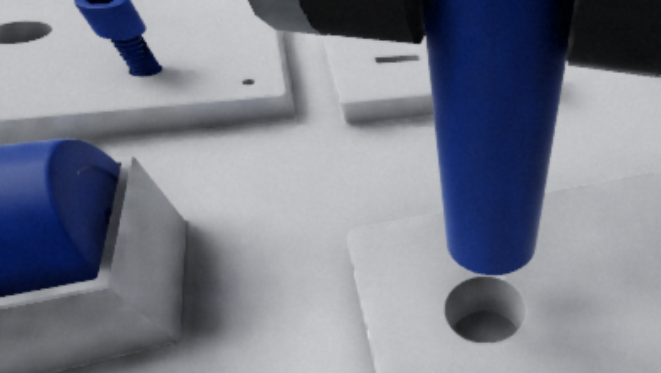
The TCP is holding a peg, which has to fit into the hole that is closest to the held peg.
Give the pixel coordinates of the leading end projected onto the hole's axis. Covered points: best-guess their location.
[487, 256]
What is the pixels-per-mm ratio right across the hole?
4.8
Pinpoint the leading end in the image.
[491, 242]
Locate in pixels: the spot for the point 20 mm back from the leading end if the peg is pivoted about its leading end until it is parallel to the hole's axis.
[496, 143]
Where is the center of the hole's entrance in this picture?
[485, 307]
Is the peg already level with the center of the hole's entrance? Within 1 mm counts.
No
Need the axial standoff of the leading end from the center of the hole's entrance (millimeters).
16
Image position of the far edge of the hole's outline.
[487, 276]
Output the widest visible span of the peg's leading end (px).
89
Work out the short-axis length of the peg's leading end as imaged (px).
65
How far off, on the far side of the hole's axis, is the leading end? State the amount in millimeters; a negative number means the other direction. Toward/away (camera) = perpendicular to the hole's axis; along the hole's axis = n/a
3
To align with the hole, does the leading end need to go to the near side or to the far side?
Near side
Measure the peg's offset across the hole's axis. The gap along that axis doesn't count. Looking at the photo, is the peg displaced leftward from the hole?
No
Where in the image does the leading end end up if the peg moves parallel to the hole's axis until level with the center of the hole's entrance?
[489, 295]
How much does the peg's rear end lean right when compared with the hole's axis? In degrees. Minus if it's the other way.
-0.5
